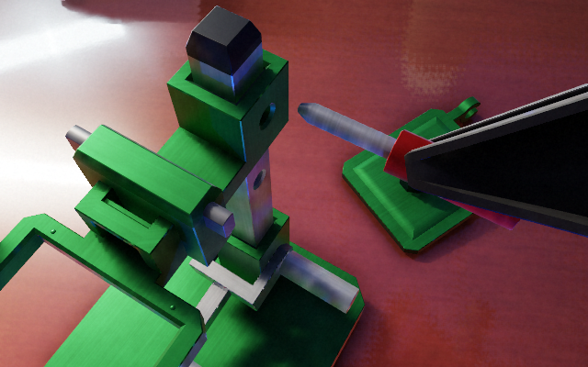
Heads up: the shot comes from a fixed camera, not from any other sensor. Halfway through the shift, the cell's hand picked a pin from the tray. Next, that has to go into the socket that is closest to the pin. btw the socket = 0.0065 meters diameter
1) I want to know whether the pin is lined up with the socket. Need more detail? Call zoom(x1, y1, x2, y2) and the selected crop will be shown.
zoom(240, 20, 400, 180)
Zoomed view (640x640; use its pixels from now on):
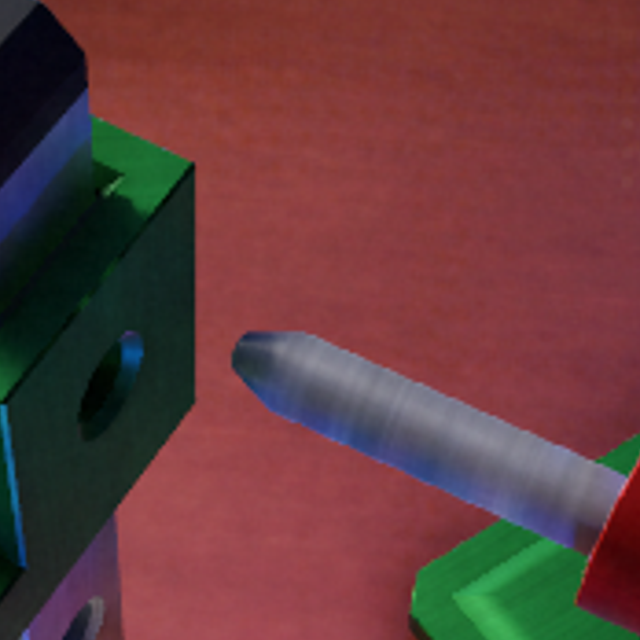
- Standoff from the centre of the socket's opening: 7.1 mm
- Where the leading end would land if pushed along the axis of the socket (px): [151, 306]

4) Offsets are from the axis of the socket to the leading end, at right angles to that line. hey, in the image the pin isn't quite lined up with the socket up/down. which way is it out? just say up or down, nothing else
up

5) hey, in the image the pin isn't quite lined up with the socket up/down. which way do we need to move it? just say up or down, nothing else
down

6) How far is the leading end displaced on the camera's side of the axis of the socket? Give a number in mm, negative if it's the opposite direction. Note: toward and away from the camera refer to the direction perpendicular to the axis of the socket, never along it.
-1.1
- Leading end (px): [237, 348]

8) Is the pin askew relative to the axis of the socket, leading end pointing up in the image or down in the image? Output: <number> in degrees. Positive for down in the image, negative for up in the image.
+1.7

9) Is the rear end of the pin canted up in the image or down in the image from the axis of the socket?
Up
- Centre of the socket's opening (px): [107, 385]
